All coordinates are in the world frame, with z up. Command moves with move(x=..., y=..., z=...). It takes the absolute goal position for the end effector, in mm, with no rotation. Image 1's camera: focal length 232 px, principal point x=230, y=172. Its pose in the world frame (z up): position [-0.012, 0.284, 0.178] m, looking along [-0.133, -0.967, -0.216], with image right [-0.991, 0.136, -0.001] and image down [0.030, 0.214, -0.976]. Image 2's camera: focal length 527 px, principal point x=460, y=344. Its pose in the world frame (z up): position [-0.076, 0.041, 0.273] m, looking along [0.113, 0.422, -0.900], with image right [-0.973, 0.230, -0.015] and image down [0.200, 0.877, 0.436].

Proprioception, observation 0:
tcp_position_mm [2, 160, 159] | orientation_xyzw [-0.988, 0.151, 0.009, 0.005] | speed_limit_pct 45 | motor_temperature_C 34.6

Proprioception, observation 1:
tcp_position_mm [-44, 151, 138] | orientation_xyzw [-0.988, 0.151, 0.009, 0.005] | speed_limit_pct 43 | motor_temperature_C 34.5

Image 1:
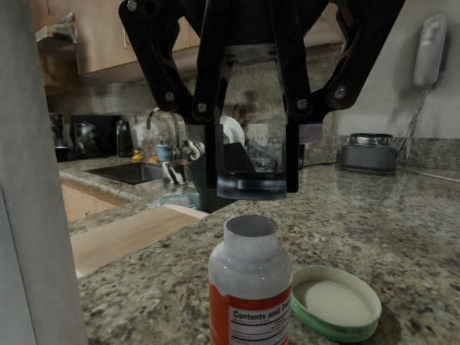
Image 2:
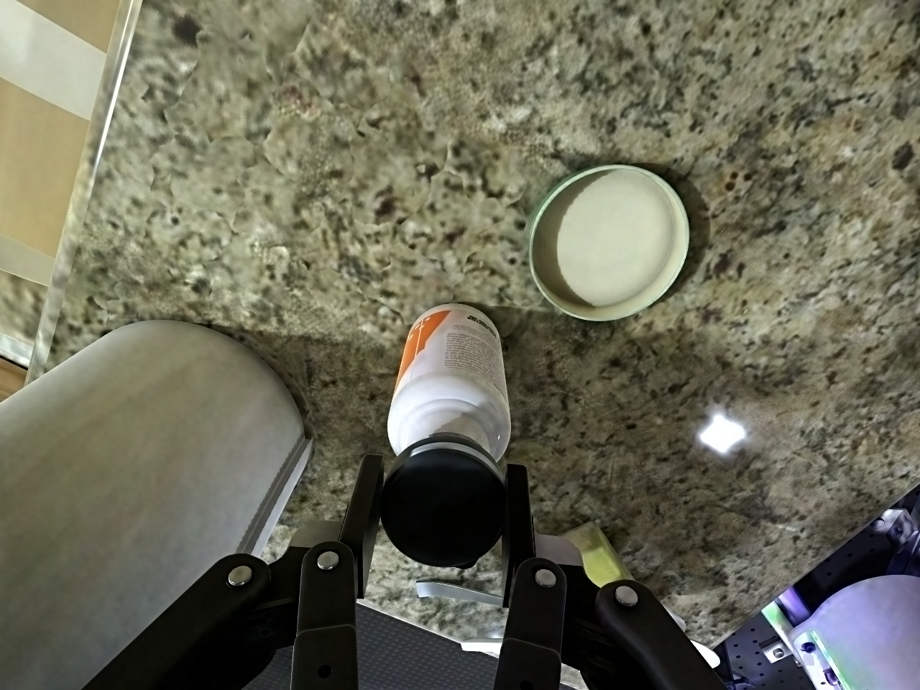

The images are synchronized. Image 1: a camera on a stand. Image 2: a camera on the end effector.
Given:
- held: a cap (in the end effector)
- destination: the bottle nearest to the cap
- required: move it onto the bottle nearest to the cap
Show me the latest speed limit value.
43%

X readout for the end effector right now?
-44 mm
